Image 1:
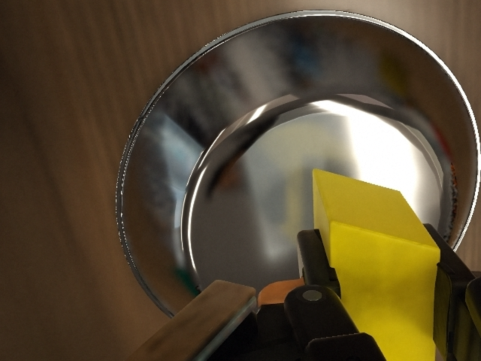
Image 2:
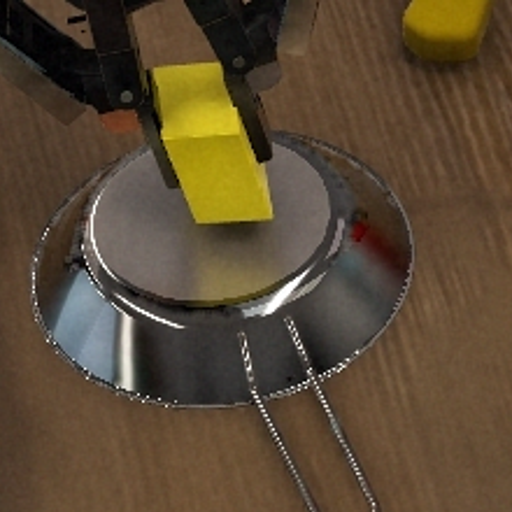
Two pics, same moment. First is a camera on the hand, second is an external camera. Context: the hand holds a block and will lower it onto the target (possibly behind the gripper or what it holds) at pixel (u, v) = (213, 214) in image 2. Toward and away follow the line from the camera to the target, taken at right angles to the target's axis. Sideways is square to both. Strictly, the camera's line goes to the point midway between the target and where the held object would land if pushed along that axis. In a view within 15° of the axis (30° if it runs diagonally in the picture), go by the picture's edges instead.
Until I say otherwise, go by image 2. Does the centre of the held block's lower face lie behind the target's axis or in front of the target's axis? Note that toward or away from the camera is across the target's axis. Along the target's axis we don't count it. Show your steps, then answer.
Image 2: leading end at (229, 185), target at (213, 214)
Image 1: leading end at (356, 237), target at (325, 232)
Let g be the gap along the axis, d the offset away from image 2's camera, and s the offset to the right in image 2
s ≈ 7.0 mm
In image 2 it looks 9.0 mm out along the axis: 0.71 g + 0.7 d = 9.0
In image 1 it looks 6.6 mm out along the axis: 0.55 g - 0.74 d + 0.4 s = 6.6
Solving: g = 10.2 mm, d = 2.5 mm
Answer: behind
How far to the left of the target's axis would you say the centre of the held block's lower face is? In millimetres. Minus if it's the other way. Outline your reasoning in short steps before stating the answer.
Leading end at (229, 185), target at (213, 214)
Gap along the axis ≈ 10.3 mm
Pushed straight on, it lands at (232, 206)
Its miss has a component of 20.1 px to the right
Scale that way ≈ 2.87 px/mm
Offset = 20.1 / 2.87 = 7.0 mm
Answer: -7.0
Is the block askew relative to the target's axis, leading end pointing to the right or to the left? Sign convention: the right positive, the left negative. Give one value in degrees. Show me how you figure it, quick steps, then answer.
Leading end at (229, 185)
30 mm back along its center line: (204, 121)
If it were straight, that would be at (220, 122)
The difference has a component of 15.9 px to the left
At about 2.97 px/mm, that's 15.9 / 2.97 = 5.4 mm
Its tail end leans asin(5.4 / 30) = 10° that way, so its leading end points to the right
Answer: 10
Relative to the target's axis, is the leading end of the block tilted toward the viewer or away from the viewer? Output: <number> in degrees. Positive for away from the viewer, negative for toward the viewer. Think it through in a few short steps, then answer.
Leading end at (229, 185)
30 mm back along its center line: (204, 121)
If it were straight, that would be at (220, 122)
The difference has a component of 4.2 px away from the viewer
At about 2.01 px/mm, that's 4.2 / 2.01 = 2.1 mm
Its tail end leans asin(2.1 / 30) = 4° that way, so its leading end points toward the viewer
Answer: -4
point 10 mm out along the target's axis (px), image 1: (335, 246)
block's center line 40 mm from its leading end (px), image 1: (384, 306)
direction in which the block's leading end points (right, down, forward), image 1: [0.02, -0.34, 0.94]
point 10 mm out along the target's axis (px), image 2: (210, 194)
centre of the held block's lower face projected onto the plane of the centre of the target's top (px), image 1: (345, 222)
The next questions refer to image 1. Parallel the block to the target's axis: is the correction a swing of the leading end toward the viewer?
yes
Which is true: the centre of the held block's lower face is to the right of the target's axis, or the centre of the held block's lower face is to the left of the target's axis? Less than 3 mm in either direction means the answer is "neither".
right
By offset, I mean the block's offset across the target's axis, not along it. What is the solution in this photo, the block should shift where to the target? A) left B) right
A
